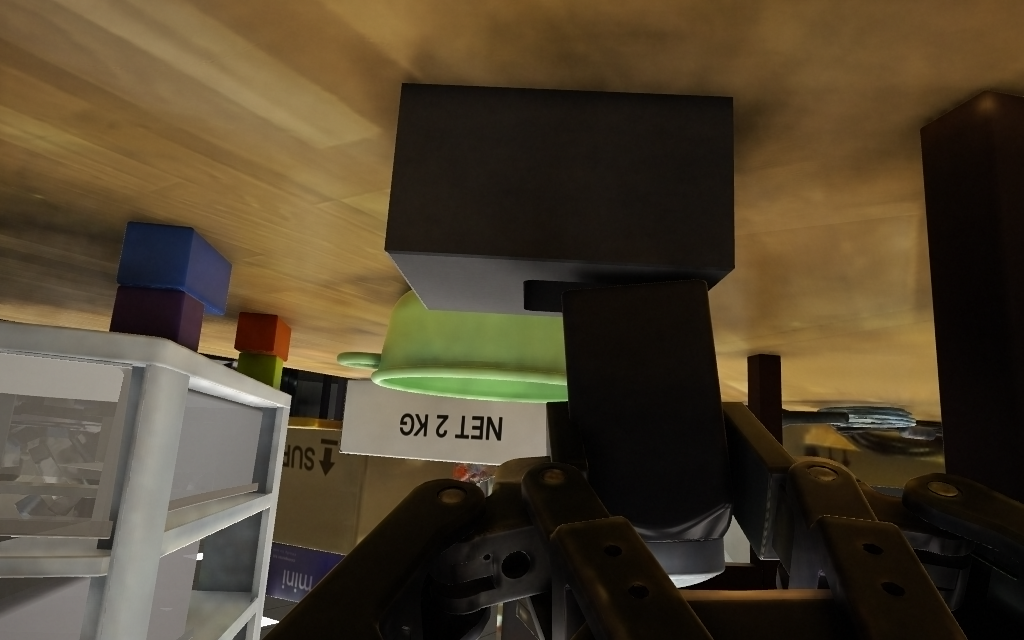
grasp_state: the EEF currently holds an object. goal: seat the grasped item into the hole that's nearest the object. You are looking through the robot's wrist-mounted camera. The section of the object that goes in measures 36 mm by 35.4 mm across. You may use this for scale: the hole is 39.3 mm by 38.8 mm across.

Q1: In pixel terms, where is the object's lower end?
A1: (633, 303)
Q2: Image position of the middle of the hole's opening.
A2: (589, 300)
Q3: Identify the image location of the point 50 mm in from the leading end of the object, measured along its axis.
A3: (647, 496)
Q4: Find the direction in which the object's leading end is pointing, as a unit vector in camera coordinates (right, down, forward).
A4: [-0.02, -0.97, 0.26]
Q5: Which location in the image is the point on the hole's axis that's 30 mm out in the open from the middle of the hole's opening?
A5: (586, 401)
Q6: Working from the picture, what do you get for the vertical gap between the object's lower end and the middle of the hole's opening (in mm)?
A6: 4.2 mm
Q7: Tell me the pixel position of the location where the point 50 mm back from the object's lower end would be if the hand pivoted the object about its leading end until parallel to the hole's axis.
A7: (629, 495)
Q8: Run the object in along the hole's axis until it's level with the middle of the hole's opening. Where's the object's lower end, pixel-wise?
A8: (634, 288)
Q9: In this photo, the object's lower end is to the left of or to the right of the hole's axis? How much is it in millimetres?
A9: Right, 12.3 mm
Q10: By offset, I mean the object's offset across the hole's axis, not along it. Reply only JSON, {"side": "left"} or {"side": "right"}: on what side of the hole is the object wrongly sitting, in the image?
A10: {"side": "right"}
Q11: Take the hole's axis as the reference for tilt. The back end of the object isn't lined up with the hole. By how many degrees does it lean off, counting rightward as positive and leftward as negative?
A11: +5°
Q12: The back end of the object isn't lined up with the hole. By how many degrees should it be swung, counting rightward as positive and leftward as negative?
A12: -5°
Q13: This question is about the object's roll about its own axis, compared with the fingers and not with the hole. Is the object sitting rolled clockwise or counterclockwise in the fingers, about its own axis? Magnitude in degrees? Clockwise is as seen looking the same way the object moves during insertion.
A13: Counterclockwise, 11 deg
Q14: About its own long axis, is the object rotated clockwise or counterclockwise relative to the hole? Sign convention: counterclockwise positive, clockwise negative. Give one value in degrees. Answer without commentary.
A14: 11
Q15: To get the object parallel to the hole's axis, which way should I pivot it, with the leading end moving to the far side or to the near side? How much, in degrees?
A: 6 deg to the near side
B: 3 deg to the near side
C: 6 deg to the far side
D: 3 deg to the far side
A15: B
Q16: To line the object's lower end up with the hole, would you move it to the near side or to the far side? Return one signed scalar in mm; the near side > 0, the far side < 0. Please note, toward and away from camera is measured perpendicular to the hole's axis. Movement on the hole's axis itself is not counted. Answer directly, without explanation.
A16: -14.3
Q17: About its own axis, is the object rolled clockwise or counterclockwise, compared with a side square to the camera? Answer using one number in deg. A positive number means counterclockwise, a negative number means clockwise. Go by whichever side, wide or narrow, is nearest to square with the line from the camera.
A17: 0
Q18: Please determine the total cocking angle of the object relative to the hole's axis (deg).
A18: 6 deg
